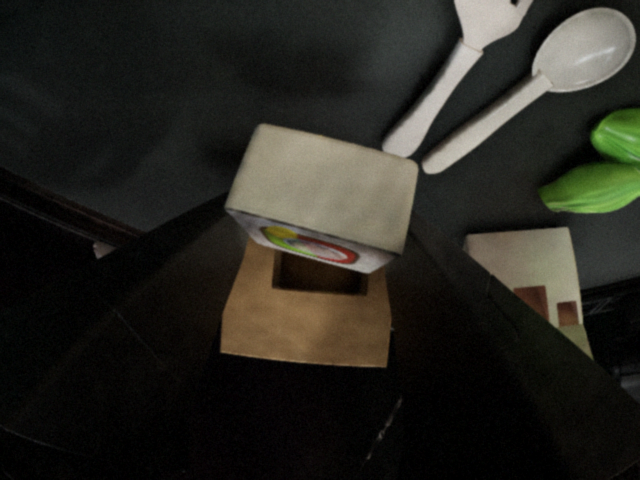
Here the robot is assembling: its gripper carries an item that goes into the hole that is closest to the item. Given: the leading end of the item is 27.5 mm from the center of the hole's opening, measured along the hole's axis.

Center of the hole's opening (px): (321, 264)
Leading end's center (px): (320, 226)
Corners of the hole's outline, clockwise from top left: (276, 232), (370, 239), (367, 296), (271, 289)
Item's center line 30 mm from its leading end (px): (322, 192)
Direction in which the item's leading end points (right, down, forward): [-0.01, 0.21, 0.98]
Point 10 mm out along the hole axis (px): (321, 263)
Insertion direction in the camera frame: [0.00, 0.13, 0.99]
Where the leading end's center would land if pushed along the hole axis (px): (320, 238)
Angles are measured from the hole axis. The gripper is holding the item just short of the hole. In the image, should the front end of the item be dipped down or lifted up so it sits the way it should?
up
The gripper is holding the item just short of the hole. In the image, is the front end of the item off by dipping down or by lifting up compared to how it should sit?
down
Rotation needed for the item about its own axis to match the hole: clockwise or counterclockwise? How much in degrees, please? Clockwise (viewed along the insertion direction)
Counterclockwise, 11°
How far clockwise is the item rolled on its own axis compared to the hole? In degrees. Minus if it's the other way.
11
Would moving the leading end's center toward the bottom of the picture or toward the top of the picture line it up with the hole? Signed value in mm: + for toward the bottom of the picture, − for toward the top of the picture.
10.7
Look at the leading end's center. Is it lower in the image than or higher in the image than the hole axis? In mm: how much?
Higher, 10.7 mm
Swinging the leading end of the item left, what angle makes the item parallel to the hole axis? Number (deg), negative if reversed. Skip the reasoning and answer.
0
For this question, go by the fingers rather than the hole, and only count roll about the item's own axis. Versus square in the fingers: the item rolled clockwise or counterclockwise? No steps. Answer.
Clockwise
